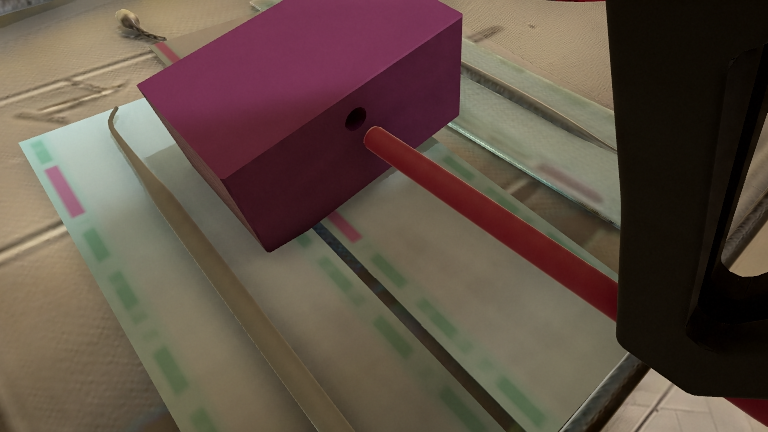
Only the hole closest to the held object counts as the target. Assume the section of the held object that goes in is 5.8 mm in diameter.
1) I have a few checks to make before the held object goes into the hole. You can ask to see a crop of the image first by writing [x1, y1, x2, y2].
[260, 60, 460, 260]
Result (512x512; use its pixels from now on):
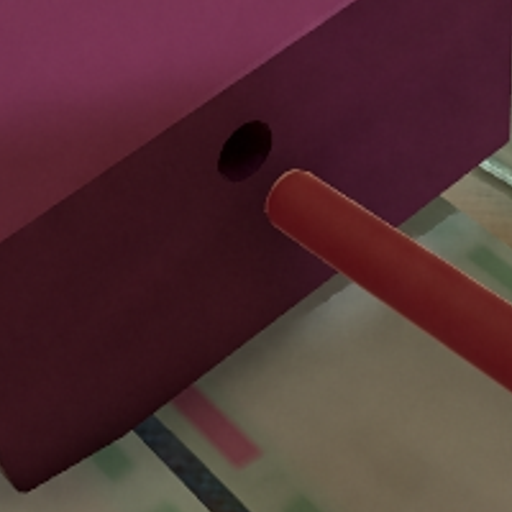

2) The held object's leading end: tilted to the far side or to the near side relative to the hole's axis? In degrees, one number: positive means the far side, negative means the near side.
-7

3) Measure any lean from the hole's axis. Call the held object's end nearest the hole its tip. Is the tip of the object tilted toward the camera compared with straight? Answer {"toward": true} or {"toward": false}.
{"toward": true}

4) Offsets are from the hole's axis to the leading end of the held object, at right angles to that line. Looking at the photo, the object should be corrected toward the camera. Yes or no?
No

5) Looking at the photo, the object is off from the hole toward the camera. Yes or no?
Yes

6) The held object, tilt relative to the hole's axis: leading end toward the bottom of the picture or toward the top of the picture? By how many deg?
down, 4°

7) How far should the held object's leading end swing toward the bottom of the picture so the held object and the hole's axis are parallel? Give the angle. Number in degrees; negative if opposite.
-4

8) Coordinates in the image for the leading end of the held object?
(283, 193)

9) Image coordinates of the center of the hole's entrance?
(245, 152)

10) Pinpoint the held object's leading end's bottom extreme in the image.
(265, 220)

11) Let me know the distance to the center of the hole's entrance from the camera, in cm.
11.7 cm

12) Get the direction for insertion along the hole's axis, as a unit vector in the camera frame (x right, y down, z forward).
[-0.66, -0.59, 0.47]

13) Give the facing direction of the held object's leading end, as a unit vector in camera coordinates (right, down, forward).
[-0.75, -0.56, 0.37]

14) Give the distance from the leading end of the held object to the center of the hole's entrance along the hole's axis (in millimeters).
8 mm

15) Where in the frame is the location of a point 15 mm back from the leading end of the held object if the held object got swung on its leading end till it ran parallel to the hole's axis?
(402, 289)

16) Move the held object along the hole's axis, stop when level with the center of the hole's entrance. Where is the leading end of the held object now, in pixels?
(223, 146)

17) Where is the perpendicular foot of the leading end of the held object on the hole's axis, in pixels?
(304, 198)

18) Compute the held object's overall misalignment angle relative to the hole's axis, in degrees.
8°
